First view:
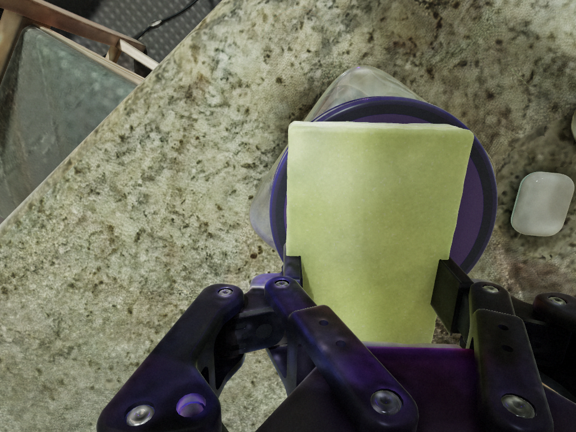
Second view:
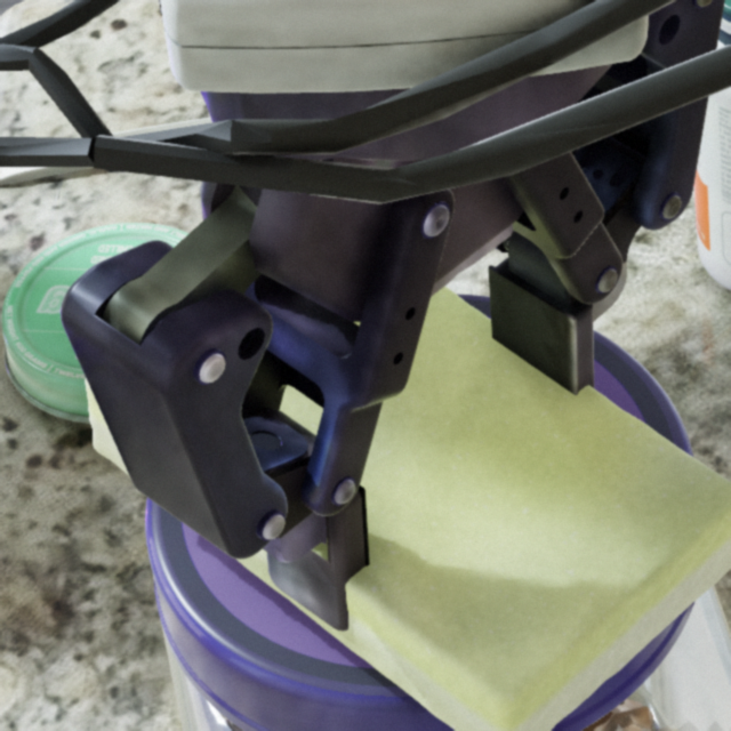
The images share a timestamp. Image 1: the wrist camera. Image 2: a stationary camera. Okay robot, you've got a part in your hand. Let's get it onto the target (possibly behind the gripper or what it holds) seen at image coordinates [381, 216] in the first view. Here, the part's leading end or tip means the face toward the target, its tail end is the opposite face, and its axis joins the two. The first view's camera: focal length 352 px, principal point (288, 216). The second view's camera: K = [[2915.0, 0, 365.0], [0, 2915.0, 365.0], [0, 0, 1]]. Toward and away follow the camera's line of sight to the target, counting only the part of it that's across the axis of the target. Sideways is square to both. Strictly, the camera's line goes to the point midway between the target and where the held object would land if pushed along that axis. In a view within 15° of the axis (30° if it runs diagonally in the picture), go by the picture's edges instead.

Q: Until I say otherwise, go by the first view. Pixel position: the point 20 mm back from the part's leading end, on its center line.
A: (366, 266)
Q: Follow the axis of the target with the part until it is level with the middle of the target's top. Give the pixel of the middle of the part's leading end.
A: (355, 237)
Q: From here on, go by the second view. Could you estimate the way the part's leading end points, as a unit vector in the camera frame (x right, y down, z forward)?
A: [0.02, 0.67, 0.74]
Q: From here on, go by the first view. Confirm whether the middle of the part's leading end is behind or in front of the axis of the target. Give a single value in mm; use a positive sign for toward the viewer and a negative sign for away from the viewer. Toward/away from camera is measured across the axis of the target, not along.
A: -3.2
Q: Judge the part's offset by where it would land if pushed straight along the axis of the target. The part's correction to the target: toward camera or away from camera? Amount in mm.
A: Toward camera, 3.2 mm.
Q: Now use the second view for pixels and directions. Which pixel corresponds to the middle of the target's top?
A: (416, 480)
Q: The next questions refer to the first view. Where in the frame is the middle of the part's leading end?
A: (358, 245)
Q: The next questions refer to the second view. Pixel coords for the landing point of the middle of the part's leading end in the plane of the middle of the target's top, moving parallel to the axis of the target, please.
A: (415, 543)
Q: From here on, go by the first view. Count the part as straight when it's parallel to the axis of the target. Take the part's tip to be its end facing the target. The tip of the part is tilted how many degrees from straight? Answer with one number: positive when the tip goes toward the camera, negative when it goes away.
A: +6°
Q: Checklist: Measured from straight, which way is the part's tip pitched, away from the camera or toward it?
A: The tip is pitched 6° toward the camera.
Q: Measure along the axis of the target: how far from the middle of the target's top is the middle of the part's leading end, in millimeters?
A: 12.5 mm
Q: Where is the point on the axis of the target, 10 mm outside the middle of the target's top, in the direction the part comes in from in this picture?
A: (386, 221)
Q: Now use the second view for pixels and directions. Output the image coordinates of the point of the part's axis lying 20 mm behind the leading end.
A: (407, 437)
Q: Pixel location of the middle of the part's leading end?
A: (408, 502)
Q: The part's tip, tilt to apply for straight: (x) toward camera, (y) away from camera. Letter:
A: x
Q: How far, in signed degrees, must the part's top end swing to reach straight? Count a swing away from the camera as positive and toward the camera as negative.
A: +3°
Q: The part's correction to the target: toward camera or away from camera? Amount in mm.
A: Away from camera, 17.0 mm.
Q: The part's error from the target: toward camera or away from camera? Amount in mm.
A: Toward camera, 17.0 mm.
